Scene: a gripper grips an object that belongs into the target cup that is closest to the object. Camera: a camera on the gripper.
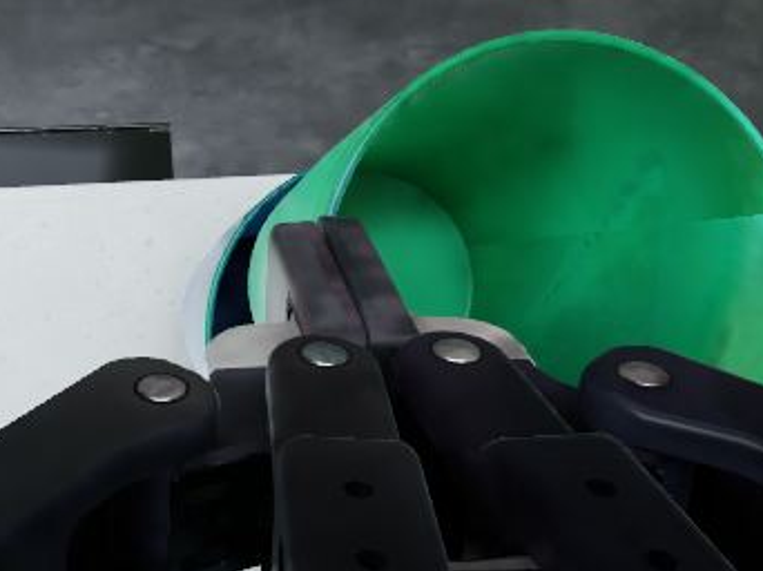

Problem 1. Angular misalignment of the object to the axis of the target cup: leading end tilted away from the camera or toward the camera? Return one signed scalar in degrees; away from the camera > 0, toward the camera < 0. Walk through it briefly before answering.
Leading end at (362, 284)
50 mm back along its center line: (469, 290)
If it were straight, that would be at (471, 289)
The difference has a component of 1.8 px toward the camera
At about 5.41 px/mm, that's 1.8 / 5.41 = 0.3 mm
Its back end leans asin(0.3 / 50) = 0° that way
So: 0
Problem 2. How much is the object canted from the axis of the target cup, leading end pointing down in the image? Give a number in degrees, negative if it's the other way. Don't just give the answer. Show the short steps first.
Leading end at (362, 284)
50 mm back along its center line: (469, 290)
If it were straight, that would be at (471, 289)
The difference has a component of 1.4 px down in the image
At about 5.75 px/mm, that's 1.4 / 5.75 = 0.2 mm
Its back end leans asin(0.2 / 50) = 0° that way
So: 0
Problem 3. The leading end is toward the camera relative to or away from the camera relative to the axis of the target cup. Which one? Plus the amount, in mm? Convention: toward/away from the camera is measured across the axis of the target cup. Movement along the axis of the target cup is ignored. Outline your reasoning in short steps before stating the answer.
Leading end at (362, 284), target cup at (380, 333)
Gap along the axis ≈ 2.6 mm
Pushed straight in, it lands at (357, 284)
Its miss has a component of 27.1 px toward the camera
Scale that way ≈ 4.36 px/mm
Offset = 27.1 / 4.36 = 6.2 mm
So: Toward, 6.2 mm
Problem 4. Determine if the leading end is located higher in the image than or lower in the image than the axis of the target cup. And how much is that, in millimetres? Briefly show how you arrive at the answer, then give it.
Leading end at (362, 284), target cup at (380, 333)
Gap along the axis ≈ 2.6 mm
Pushed straight in, it lands at (357, 284)
Its miss has a component of 46.3 px up in the image
Scale that way ≈ 4.58 px/mm
Offset = 46.3 / 4.58 = 10.1 mm
So: Higher, 10.1 mm
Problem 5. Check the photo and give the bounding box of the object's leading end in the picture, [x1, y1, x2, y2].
[247, 166, 474, 403]
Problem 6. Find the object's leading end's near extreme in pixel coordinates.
(247, 272)
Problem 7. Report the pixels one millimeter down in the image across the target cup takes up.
4.6
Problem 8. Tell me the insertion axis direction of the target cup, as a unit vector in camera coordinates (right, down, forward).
[-0.15, 0.04, 0.99]
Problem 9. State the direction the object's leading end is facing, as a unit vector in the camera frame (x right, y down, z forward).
[-0.14, 0.04, 0.99]
